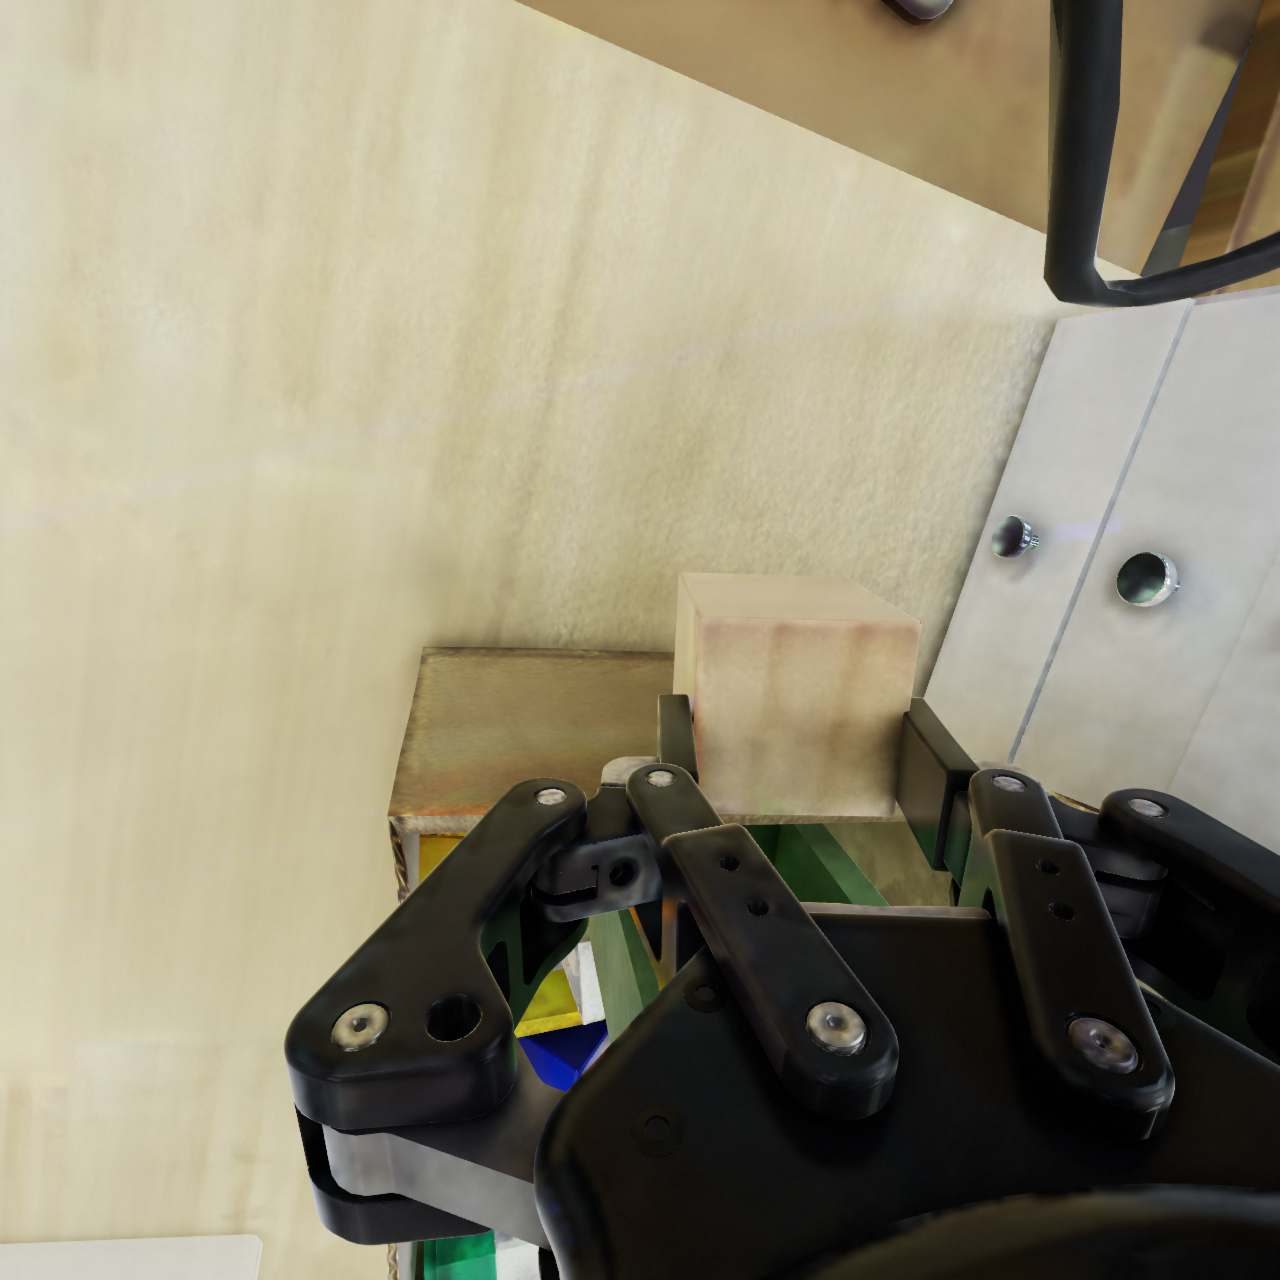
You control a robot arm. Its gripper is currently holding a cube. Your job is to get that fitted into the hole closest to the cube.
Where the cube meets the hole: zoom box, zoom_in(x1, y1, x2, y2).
zoom_in(520, 540, 1040, 1060)
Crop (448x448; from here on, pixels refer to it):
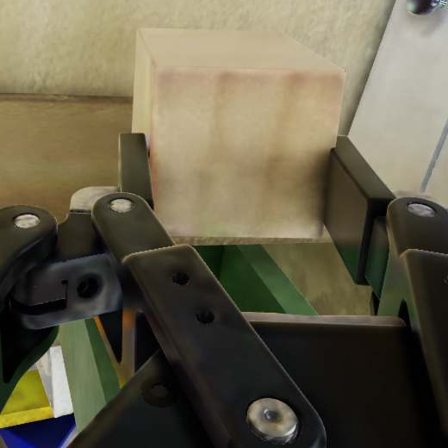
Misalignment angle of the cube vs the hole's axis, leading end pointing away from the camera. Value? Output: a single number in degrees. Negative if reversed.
0
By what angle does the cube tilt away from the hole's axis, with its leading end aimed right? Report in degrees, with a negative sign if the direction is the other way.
3
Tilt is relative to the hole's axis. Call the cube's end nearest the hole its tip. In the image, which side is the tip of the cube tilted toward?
Right
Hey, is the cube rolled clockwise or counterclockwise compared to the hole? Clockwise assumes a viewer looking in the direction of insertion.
Clockwise
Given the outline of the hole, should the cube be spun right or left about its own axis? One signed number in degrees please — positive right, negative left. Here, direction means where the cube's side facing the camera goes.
10
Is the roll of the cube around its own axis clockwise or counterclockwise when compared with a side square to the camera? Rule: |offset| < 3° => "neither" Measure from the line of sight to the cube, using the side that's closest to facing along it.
Counterclockwise
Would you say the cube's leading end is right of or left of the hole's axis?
Right
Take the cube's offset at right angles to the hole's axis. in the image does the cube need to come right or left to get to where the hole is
left
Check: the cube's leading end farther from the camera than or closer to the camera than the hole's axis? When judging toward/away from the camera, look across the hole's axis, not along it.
Farther
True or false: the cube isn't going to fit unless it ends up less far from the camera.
True
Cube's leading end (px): [214, 194]
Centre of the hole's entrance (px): [186, 278]
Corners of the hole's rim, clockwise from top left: [93, 236], [226, 232], [299, 331], [131, 342]
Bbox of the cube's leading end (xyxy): [130, 160, 323, 239]
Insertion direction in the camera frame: [-0.09, 0.95, 0.29]
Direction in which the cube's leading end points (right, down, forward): [-0.03, 0.96, 0.27]
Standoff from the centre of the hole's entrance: 27.7 mm
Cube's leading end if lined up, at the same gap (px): [198, 198]
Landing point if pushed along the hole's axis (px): [201, 273]
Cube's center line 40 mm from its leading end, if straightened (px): [233, 68]
